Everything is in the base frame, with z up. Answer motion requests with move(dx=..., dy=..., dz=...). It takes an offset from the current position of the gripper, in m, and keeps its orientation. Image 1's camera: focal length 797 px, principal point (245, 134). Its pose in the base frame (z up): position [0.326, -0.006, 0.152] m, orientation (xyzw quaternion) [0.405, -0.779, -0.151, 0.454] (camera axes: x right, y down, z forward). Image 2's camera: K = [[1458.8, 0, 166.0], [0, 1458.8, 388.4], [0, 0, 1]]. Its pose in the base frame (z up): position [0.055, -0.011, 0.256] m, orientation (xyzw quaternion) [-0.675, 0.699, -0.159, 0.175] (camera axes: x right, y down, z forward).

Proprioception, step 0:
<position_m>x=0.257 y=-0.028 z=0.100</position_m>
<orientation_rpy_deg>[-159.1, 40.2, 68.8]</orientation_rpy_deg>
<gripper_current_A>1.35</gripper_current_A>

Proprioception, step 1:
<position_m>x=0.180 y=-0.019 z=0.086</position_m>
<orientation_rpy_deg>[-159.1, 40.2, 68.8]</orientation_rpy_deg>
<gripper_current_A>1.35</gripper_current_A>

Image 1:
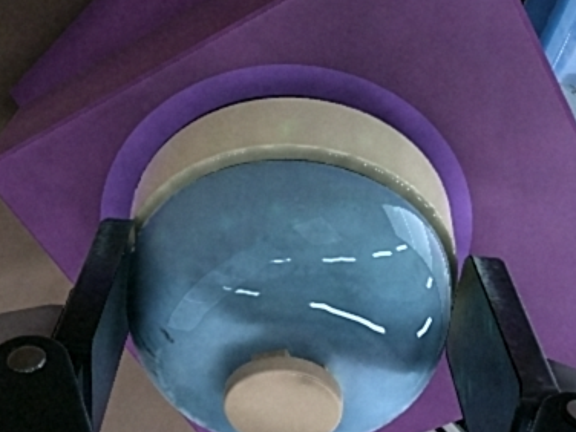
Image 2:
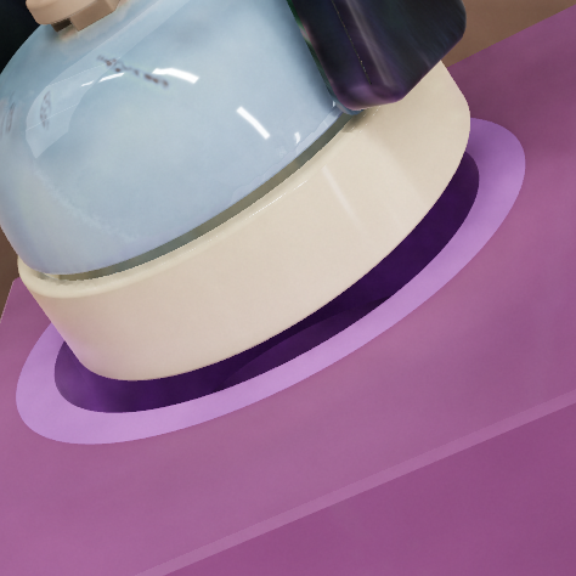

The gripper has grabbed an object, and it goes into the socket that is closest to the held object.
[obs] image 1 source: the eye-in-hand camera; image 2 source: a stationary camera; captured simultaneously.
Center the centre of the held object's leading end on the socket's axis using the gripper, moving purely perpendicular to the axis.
move(dx=-0.003, dy=0.003, dz=0.001)

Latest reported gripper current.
1.35 A

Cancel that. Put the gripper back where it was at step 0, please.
move(dx=0.077, dy=-0.009, dz=0.014)
